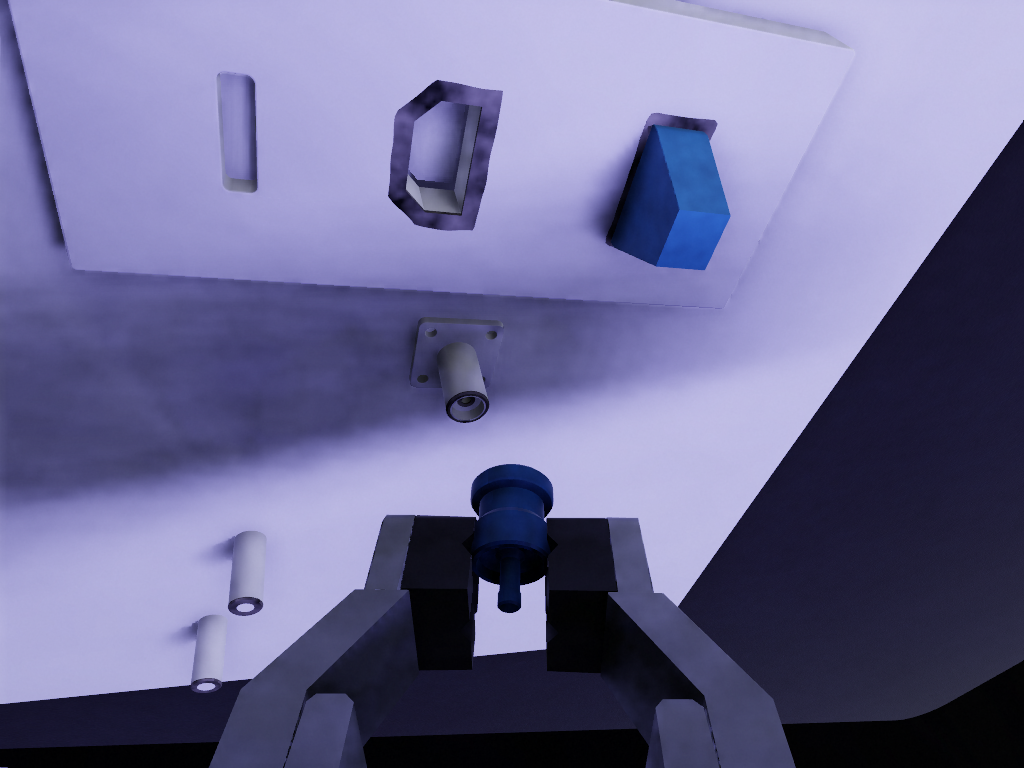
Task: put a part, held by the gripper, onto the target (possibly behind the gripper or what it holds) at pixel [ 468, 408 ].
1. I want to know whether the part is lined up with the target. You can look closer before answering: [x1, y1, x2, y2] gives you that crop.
[280, 310, 680, 710]
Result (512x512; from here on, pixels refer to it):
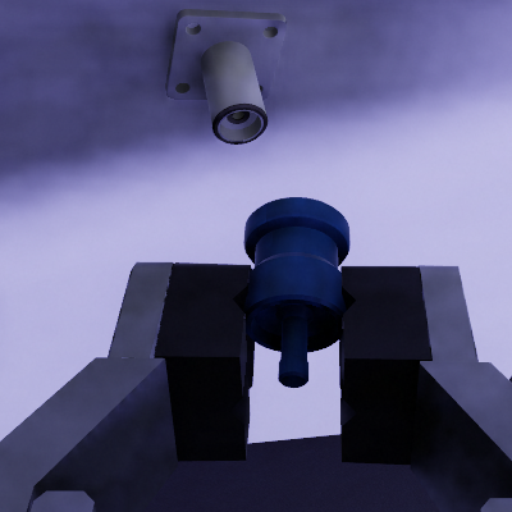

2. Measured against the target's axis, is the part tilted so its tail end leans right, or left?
left

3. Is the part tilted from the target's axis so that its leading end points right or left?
right

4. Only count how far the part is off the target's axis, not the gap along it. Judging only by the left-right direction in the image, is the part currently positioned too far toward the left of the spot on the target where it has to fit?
No

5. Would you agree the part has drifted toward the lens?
Yes

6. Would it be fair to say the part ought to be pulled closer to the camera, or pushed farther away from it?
pushed

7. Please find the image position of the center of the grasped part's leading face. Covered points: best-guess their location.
(297, 228)

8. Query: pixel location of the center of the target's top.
(240, 126)

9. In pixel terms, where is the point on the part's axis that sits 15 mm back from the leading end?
(294, 329)

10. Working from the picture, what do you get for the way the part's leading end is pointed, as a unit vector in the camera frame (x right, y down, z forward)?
[0.02, -0.69, 0.72]

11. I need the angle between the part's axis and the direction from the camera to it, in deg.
52

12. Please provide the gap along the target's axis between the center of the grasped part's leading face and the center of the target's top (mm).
21.5

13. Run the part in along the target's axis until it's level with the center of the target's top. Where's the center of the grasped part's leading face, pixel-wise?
(267, 114)

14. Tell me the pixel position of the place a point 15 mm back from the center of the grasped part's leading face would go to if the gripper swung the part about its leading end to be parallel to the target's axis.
(322, 327)

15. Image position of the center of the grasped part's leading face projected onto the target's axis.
(266, 241)

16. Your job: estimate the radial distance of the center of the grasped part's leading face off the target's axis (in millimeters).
4.4
